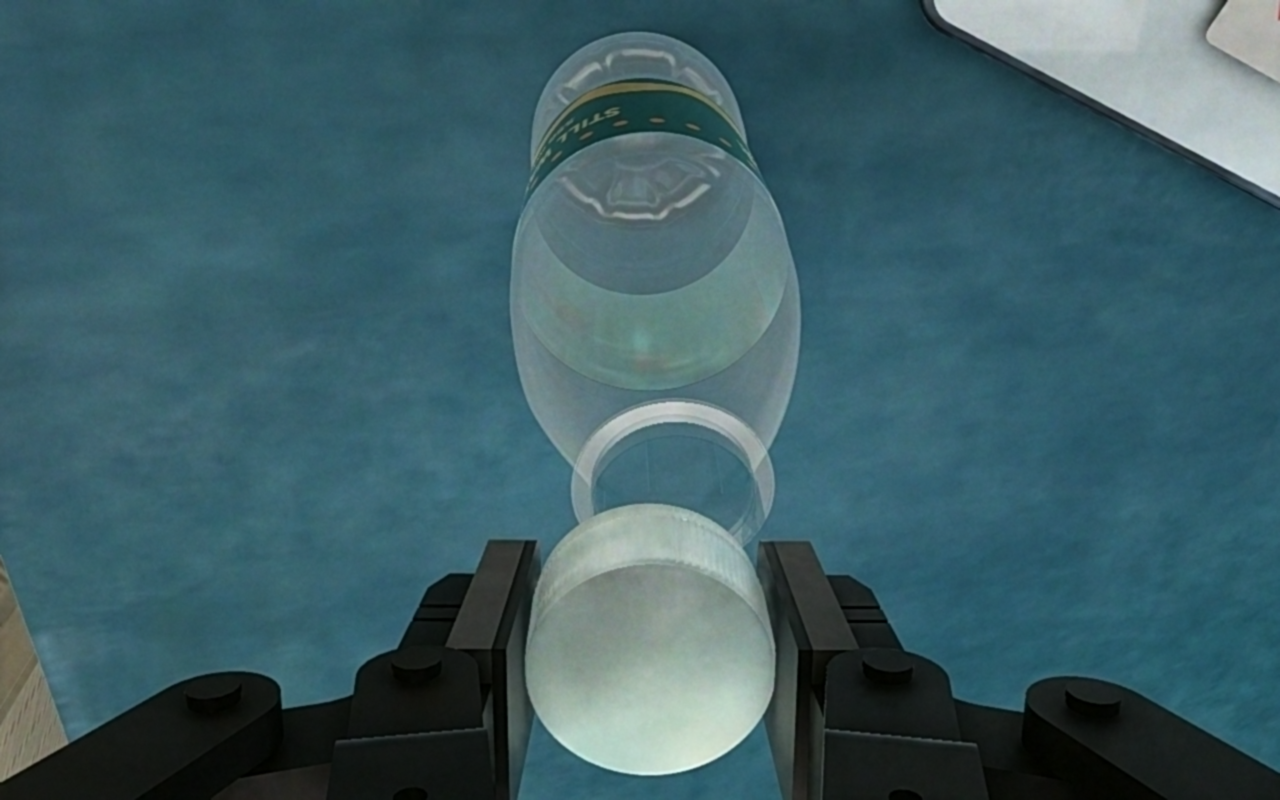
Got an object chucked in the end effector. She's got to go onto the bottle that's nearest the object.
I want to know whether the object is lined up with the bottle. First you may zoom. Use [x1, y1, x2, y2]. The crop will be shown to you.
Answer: [430, 330, 830, 730]
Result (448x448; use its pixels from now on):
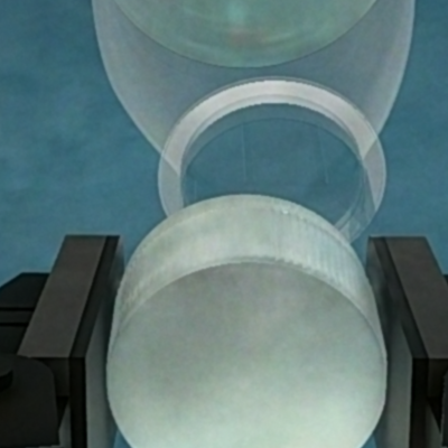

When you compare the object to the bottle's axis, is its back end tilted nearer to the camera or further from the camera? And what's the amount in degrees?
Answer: 8° nearer

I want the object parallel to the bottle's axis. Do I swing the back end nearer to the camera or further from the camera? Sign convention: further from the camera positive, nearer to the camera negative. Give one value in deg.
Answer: 8

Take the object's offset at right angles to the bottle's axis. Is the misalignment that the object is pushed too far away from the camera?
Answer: Yes

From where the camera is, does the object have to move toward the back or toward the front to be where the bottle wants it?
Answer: front

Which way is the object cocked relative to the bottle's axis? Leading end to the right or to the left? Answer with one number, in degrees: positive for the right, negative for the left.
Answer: 0
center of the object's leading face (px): (244, 306)
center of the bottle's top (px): (279, 256)
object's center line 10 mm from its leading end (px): (245, 352)
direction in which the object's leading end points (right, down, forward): [-0.01, -0.35, 0.94]
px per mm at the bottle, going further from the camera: 6.5
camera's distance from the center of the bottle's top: 15.8 cm
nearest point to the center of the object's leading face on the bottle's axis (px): (282, 287)
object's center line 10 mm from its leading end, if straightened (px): (247, 362)
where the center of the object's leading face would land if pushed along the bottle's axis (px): (242, 275)
